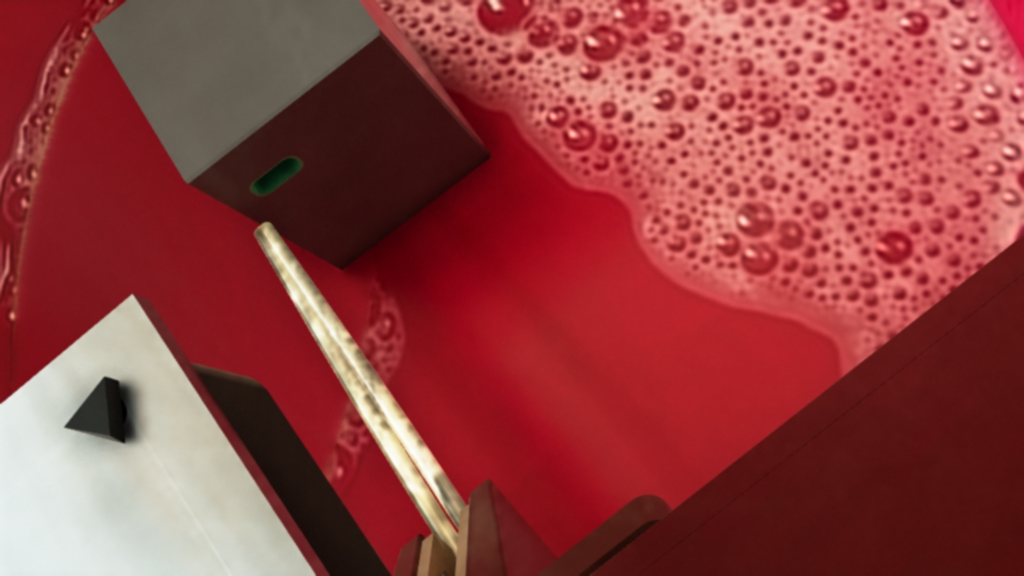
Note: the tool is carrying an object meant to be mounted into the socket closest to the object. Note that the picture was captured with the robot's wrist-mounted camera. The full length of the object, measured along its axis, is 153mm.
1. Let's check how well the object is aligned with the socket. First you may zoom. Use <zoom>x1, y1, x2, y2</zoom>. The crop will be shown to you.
<zoom>140, 110, 390, 360</zoom>
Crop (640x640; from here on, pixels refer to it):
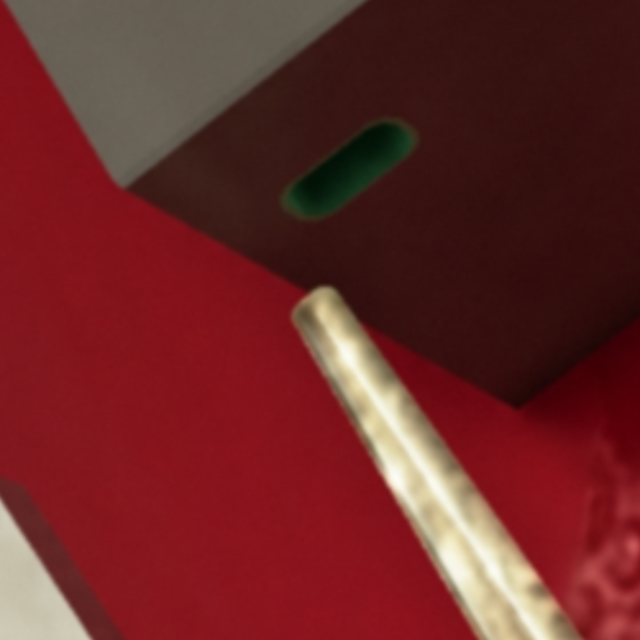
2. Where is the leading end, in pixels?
(310, 299)
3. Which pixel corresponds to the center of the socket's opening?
(350, 170)
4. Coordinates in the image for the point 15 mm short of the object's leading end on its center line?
(426, 478)
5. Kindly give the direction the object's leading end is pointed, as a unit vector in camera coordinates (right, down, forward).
[-0.54, -0.72, 0.43]
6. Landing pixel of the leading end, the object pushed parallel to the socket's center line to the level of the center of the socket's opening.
(275, 243)
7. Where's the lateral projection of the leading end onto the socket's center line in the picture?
(386, 226)
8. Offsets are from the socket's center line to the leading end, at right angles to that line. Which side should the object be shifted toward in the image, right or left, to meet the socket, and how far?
Right, 6.2 mm
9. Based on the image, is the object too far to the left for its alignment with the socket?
Yes
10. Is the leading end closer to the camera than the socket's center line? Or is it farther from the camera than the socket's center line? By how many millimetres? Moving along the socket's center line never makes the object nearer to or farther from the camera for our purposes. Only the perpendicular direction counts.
3.0 mm farther
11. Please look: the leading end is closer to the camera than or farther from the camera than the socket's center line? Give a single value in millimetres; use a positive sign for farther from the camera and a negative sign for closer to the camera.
+3.0
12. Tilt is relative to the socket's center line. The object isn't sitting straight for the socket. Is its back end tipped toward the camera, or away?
Toward
